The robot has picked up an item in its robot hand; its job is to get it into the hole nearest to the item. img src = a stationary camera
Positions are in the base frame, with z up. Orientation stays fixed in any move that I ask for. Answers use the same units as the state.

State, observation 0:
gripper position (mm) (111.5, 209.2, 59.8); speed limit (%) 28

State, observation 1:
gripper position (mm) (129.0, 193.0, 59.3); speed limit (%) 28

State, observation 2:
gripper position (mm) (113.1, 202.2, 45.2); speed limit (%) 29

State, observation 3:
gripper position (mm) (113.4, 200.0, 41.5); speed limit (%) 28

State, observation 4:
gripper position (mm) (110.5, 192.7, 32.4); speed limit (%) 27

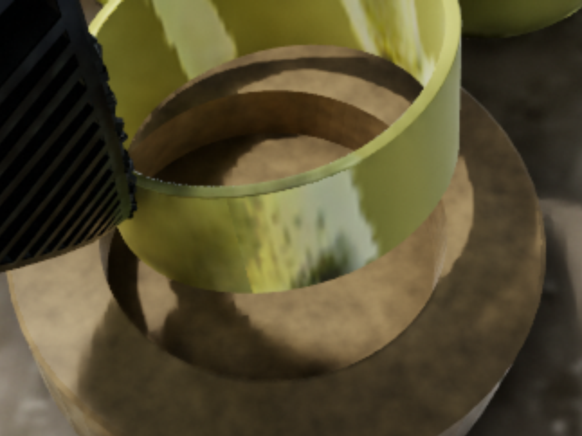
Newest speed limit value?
27%
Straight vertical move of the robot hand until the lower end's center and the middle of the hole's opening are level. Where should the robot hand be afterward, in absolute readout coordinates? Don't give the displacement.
(110.5, 192.7, 26.0)
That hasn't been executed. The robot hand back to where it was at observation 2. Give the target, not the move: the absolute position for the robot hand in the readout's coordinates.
(113.1, 202.2, 45.2)
